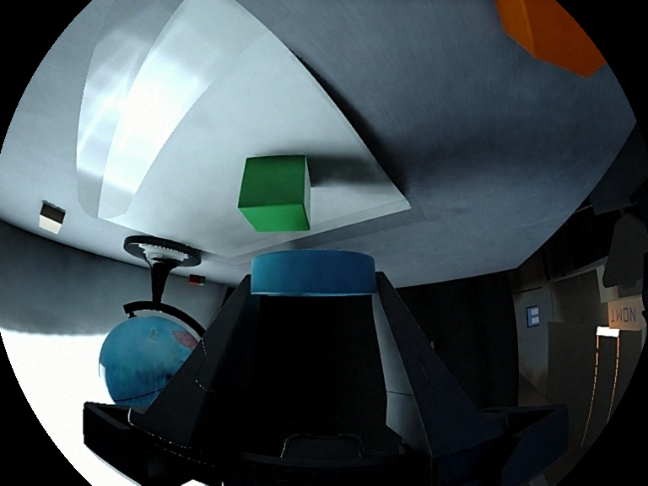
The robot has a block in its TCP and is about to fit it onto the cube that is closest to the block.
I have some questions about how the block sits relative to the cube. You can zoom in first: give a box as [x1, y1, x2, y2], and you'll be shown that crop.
[230, 110, 480, 360]
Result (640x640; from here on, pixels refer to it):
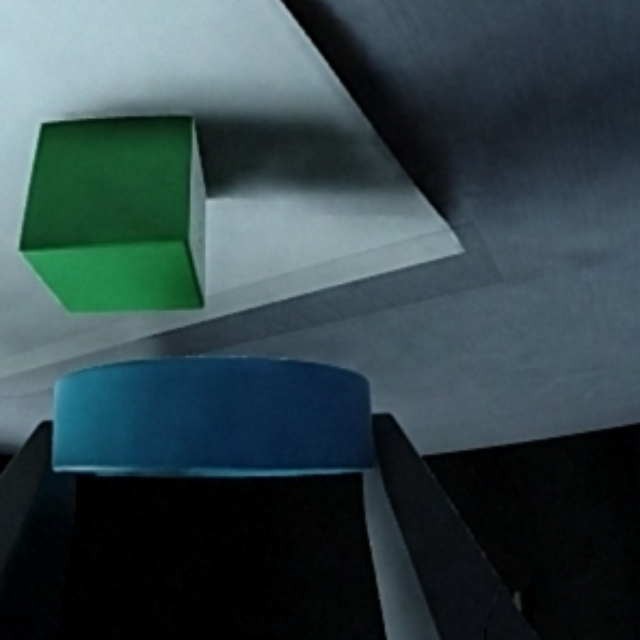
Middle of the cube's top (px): (118, 284)
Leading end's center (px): (212, 388)
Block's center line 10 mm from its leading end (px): (213, 448)
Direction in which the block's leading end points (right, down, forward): [-0.01, -0.97, 0.24]
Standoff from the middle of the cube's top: 17 mm
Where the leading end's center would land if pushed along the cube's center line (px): (212, 295)
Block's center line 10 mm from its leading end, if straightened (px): (212, 447)
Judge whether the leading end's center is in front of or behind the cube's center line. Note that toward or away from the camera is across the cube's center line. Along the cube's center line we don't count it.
Behind
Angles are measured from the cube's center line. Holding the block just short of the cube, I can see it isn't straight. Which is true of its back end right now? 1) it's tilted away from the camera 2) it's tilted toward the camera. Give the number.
1
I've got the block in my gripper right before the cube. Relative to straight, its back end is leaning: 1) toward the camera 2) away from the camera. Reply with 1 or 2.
2
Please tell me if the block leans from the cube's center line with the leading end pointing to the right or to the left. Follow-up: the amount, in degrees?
Left, 1°
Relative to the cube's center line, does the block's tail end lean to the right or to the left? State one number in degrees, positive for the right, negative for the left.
1
